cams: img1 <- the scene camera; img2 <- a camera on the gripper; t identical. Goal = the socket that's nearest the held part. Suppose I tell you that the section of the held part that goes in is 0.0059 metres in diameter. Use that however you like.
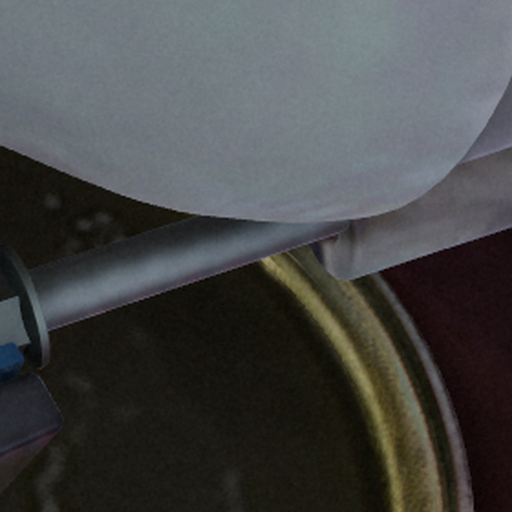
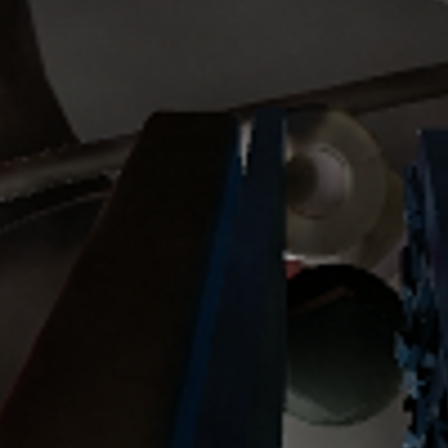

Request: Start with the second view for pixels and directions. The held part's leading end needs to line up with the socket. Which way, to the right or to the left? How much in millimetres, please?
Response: right, 2.7 mm

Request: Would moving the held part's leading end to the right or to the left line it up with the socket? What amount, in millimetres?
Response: right, 2.7 mm

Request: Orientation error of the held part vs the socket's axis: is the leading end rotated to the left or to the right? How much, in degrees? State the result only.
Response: right, 1°

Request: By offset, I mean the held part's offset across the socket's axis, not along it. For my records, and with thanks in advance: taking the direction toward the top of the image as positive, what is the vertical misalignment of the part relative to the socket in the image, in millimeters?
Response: -10.3 mm

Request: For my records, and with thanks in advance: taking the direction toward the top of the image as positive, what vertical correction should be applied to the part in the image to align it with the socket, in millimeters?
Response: +10.3 mm
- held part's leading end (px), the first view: [340, 201]
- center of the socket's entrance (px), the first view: [321, 214]
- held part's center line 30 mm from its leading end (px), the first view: [63, 292]
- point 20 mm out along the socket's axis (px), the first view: [148, 271]
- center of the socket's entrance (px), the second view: [314, 181]
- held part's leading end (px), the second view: [290, 288]
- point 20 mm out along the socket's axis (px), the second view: [343, 185]
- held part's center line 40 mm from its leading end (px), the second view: [343, 359]
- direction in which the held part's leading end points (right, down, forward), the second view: [-0.16, -0.16, 0.97]
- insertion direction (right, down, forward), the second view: [-0.17, -0.13, 0.98]
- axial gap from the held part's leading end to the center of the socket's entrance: 1.9 mm
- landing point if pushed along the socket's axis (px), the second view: [288, 287]
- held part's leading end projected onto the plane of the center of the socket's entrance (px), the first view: [356, 195]
